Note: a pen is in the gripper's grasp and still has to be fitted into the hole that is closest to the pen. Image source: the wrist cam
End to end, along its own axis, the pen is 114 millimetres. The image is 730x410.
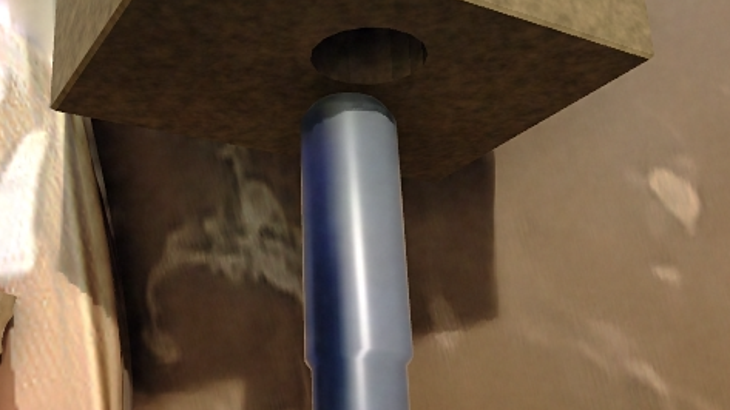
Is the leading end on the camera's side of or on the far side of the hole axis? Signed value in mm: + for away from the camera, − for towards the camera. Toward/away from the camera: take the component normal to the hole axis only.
+9.0
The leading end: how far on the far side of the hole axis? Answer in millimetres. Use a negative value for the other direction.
+9.0
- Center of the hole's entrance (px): (369, 57)
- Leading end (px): (347, 108)
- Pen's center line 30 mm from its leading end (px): (357, 324)
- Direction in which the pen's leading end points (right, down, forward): [-0.04, -0.94, 0.34]
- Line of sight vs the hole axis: 61°
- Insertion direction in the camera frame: [-0.05, -0.94, 0.33]
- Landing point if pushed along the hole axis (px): (346, 91)
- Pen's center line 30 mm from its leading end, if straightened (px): (359, 325)
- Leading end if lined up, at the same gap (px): (370, 75)
